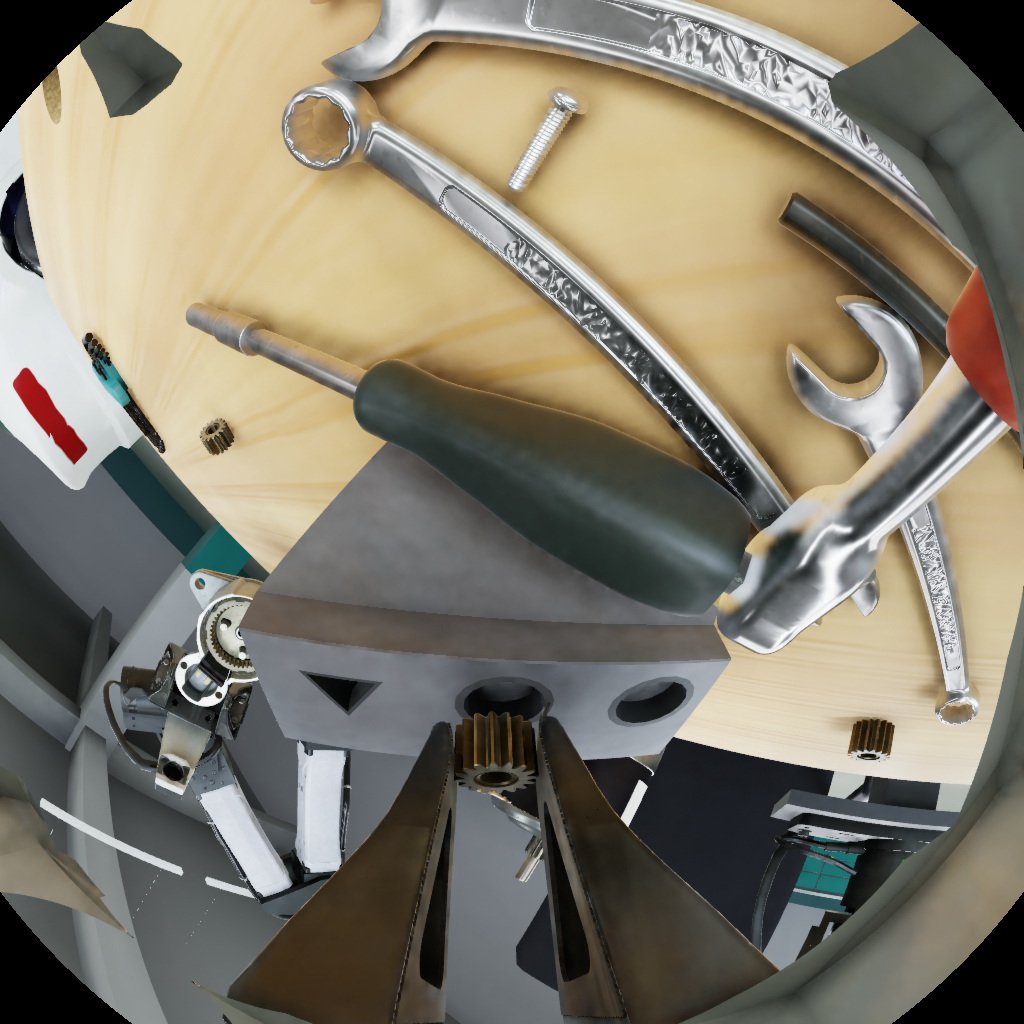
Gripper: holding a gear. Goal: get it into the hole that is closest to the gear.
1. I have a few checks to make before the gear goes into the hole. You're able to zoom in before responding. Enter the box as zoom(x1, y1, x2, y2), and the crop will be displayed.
zoom(350, 620, 570, 840)
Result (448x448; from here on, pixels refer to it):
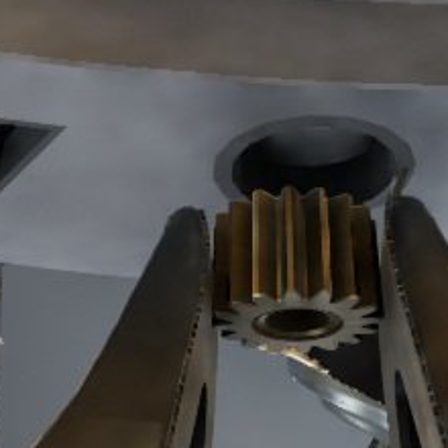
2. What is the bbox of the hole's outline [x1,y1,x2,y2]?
[231, 126, 397, 213]
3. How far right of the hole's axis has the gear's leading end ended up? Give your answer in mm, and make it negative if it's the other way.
-2.7
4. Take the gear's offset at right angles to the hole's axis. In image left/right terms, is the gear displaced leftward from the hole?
Yes
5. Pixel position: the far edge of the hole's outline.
[315, 214]
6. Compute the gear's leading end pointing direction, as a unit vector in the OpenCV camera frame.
[-0.05, -0.54, 0.84]
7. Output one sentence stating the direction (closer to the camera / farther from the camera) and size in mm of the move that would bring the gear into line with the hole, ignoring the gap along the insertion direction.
Move it 2.0 mm farther from the camera.
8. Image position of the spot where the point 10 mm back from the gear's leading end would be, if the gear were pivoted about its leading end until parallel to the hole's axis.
[297, 300]
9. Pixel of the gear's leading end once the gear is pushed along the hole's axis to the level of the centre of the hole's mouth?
[291, 165]
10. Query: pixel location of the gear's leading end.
[294, 224]
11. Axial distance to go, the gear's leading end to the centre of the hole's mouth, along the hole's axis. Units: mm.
8.4 mm
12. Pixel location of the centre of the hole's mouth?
[314, 173]
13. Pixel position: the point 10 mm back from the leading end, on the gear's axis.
[296, 301]
